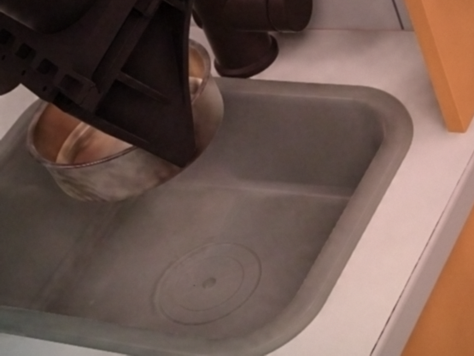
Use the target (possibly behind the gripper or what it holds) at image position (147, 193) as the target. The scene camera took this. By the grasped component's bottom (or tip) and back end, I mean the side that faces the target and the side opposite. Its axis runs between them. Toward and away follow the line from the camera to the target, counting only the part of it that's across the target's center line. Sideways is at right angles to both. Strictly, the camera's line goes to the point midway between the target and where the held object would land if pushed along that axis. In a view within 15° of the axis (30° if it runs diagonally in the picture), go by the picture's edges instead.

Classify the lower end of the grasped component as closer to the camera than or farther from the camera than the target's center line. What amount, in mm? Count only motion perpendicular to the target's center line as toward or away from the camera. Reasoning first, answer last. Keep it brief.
Bottom at [142, 144], target at [147, 193]
Gap along the axis ≈ 23.6 mm
Pushed straight in, it lands at [160, 179]
Its miss has a component of 6.1 px farther from the camera
Scale that way ≈ 1.17 px/mm
Offset = 6.1 / 1.17 = 5.2 mm
Final answer: Farther, 5.2 mm
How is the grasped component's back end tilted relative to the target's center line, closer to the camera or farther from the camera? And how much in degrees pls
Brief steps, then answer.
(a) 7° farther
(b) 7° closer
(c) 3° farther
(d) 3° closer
Bottom at [142, 144]
10 mm back along its center line: [134, 129]
If it were straight, that would be at [135, 129]
The difference has a component of 0.6 px farther from the camera
At about 1.13 px/mm, that's 0.6 / 1.13 = 0.5 mm
Its back end leans asin(0.5 / 10) = 3° that way, so its bottom points closer to the camera
Final answer: c
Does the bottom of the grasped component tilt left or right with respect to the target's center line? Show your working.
Bottom at [142, 144]
10 mm back along its center line: [134, 129]
If it were straight, that would be at [135, 129]
The difference has a component of 0.8 px left
At about 2.06 px/mm, that's 0.8 / 2.06 = 0.4 mm
Its back end leans asin(0.4 / 10) = 2° that way, so its bottom points right
Final answer: Right
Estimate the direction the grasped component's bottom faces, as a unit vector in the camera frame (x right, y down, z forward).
[0.38, 0.74, 0.55]
